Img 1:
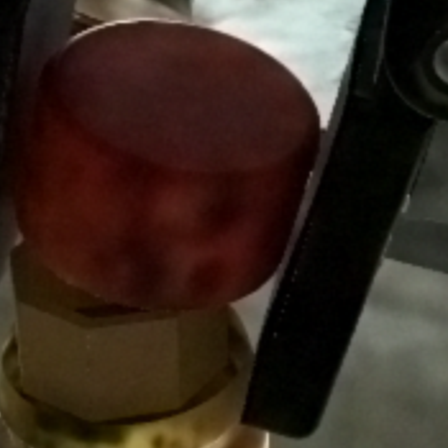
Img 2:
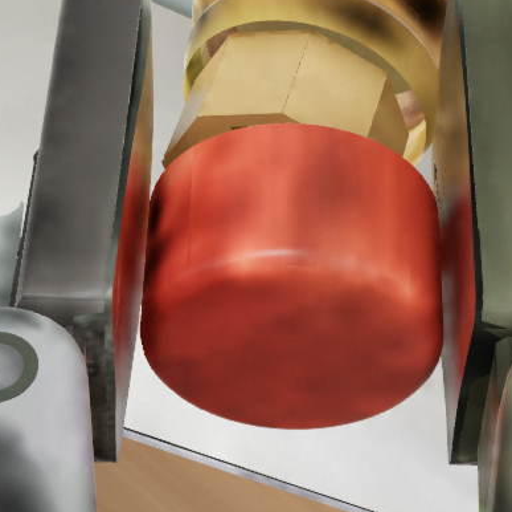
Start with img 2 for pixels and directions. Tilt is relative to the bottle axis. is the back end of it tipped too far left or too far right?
right

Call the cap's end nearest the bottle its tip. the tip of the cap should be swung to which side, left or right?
right

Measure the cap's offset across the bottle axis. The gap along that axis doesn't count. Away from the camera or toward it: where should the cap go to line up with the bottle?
Away from it

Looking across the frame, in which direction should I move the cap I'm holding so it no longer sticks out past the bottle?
To the left.

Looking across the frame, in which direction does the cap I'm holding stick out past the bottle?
To the right.
